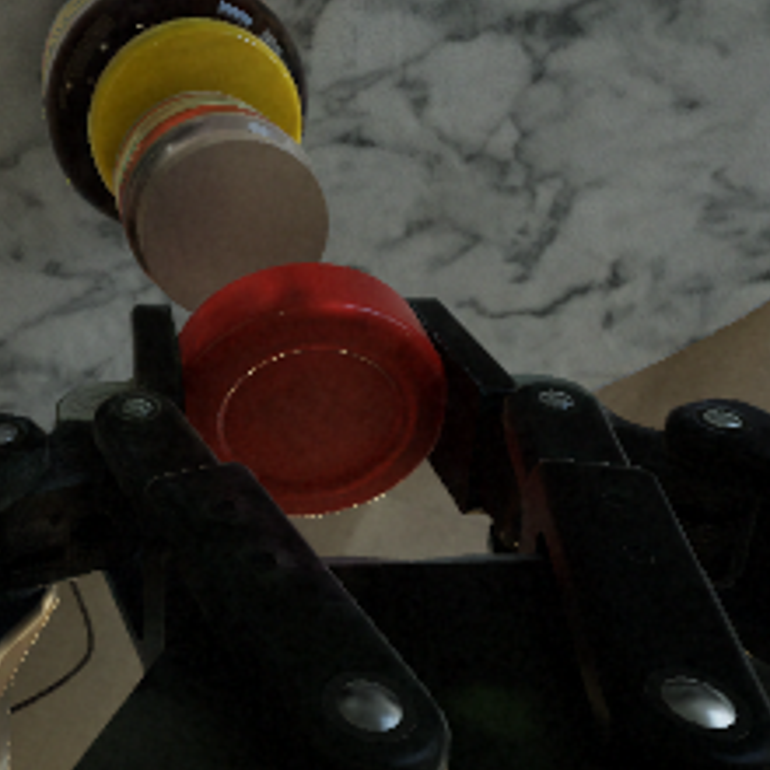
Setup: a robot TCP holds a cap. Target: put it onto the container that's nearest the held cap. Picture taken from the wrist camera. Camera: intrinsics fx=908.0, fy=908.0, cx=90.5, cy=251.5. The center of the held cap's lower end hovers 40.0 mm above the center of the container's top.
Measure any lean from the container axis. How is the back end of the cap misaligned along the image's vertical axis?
Tilted down

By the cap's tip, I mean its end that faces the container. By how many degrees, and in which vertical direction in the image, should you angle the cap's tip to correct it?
13° down

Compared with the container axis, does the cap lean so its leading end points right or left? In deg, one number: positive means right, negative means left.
4

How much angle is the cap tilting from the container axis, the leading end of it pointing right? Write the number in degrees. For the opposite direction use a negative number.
4

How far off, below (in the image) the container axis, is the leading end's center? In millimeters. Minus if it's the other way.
13

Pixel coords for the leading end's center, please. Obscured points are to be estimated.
(295, 370)

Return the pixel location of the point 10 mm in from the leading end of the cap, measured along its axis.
(306, 408)

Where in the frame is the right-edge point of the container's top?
(329, 231)

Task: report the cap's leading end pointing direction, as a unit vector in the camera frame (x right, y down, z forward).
[0.02, -0.51, 0.86]

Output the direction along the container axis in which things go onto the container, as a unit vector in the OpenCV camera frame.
[-0.05, -0.30, 0.95]

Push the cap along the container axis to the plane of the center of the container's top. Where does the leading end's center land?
(245, 290)

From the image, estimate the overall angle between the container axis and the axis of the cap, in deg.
13°
